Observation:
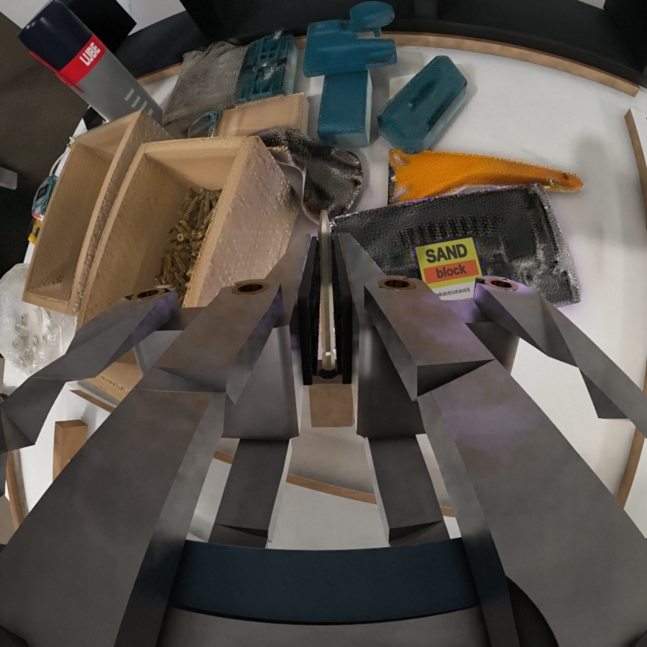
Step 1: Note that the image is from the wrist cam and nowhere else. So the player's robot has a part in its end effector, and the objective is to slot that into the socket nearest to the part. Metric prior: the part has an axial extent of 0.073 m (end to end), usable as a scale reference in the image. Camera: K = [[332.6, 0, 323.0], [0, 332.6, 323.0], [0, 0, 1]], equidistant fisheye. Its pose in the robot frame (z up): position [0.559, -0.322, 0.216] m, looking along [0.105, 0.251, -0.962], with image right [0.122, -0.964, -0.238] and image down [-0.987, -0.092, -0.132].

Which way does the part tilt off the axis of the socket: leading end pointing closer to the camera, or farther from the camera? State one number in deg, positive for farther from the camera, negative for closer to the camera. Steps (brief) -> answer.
If it were straight, the part would be seen about 56° from end-on
It's seen about 52° from end-on
Its back end leans 56 - 52 = 4° closer to the camera, so its leading end points farther from the camera
=> 4

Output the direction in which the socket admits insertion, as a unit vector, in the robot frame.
[-0.83, 0.00, -0.55]

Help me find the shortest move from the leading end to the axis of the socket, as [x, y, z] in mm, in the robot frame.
[-1.4, -0.3, 2.2]

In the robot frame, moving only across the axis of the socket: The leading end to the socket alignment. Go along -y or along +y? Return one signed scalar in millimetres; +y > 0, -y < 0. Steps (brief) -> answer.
Move right ≈ -0.4 mm, along [0.15, -0.96, -0.22]
Move farther from the camera ≈ -2.6 mm, along [0.53, 0.27, -0.80]
y: -0.4 × -0.96 + -2.6 × 0.27 = -0.3 mm
=> -0.3

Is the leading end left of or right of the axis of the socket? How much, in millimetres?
right, 0.4 mm

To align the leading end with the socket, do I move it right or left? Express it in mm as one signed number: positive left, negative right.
0.4

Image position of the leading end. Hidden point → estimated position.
(328, 366)

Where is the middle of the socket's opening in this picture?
(328, 373)

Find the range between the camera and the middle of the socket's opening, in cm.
15.7 cm

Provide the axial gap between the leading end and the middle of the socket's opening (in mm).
2.1 mm

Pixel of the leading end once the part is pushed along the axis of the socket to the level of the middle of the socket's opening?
(328, 369)
